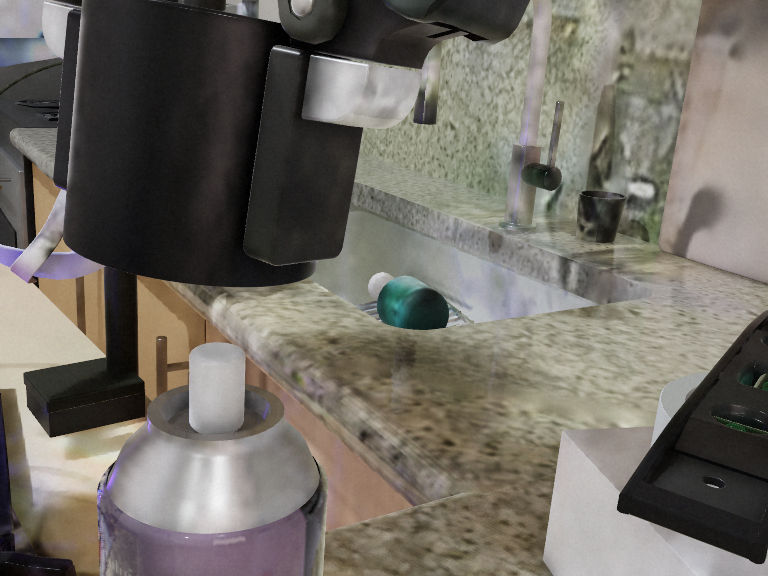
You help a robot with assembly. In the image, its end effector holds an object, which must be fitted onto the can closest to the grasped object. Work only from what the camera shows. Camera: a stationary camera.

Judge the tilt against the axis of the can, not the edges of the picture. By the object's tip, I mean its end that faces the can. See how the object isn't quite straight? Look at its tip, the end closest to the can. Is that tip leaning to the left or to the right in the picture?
Left
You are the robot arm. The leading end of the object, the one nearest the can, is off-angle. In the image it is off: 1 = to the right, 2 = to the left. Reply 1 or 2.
2
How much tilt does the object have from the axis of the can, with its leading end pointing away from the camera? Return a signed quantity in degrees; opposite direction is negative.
-1
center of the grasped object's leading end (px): (194, 250)
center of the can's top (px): (217, 350)
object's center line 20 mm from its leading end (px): (206, 155)
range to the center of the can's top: 18.0 cm
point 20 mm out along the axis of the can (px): (218, 261)
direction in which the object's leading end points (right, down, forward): [-0.18, 0.95, 0.25]
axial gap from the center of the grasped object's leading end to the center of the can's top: 22.2 mm
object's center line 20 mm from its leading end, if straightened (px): (194, 154)
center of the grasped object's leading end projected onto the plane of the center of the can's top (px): (193, 348)
